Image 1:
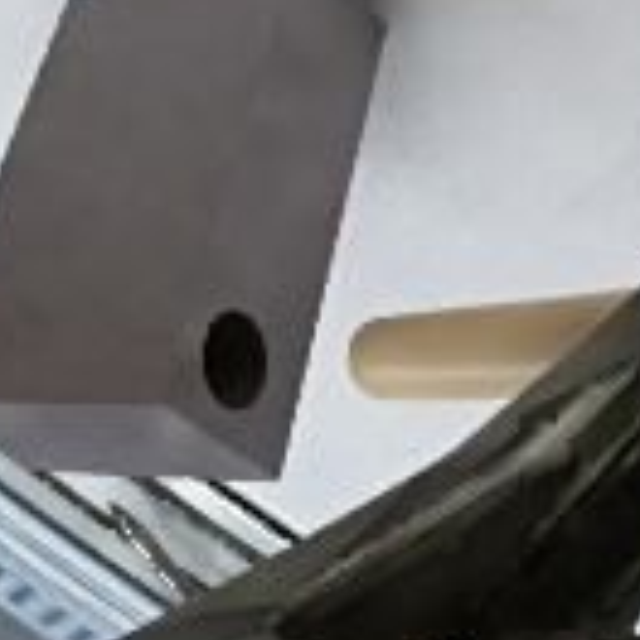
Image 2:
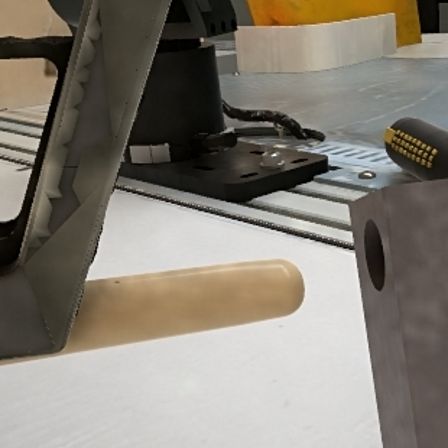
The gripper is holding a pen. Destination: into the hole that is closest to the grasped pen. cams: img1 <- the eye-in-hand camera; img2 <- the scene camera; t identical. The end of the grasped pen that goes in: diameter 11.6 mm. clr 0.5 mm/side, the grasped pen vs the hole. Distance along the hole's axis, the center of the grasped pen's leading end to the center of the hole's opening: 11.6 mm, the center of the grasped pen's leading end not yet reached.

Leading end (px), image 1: (356,360)
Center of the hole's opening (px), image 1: (235,360)
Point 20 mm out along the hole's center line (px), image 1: (377,354)
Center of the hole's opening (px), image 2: (374,255)
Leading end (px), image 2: (303,284)
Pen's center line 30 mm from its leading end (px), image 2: (129,309)
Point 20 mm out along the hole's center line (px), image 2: (258,271)
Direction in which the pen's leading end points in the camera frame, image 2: [0.96, -0.15, 0.24]
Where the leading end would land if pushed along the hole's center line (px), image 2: (365,275)
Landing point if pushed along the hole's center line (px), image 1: (279,364)

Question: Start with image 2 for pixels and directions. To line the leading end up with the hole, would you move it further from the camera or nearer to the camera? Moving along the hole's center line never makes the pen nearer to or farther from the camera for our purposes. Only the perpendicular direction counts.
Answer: Nearer

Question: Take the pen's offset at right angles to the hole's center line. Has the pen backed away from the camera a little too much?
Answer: Yes
